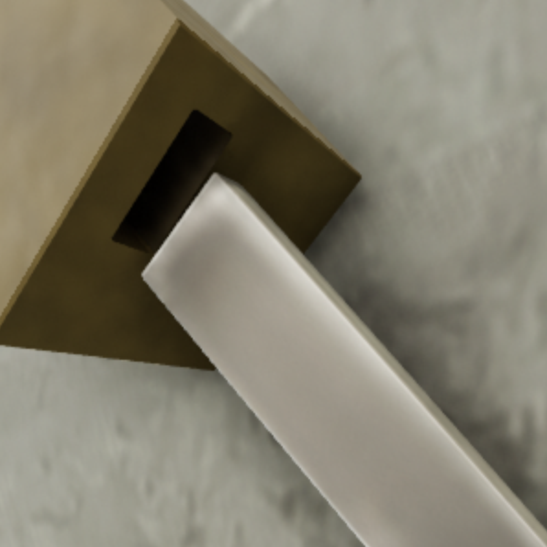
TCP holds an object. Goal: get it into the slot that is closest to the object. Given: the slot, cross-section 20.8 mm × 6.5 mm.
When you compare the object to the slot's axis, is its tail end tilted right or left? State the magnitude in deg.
0°

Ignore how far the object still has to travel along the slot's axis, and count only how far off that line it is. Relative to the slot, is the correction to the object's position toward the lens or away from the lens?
Toward the lens

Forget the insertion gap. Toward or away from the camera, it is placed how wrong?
Too far away from the camera

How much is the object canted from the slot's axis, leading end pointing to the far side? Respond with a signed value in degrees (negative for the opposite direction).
-6

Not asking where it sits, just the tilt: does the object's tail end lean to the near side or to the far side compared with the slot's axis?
far side

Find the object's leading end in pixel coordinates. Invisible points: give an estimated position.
(188,228)

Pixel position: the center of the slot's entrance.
(172,187)

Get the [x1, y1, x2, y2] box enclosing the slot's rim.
[110, 107, 233, 255]

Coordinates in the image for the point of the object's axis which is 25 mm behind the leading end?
(300,358)

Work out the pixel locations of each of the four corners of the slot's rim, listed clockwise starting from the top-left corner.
(194,107), (233,134), (153,255), (110,240)

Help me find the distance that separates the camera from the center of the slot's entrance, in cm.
9.1 cm

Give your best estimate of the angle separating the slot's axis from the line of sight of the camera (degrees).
44

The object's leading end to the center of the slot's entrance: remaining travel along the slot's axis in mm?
2.0 mm

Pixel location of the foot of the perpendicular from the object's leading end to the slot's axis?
(180,197)

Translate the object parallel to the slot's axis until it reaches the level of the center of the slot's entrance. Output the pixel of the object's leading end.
(180,218)

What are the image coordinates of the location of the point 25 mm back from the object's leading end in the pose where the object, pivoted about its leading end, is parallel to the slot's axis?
(294,352)
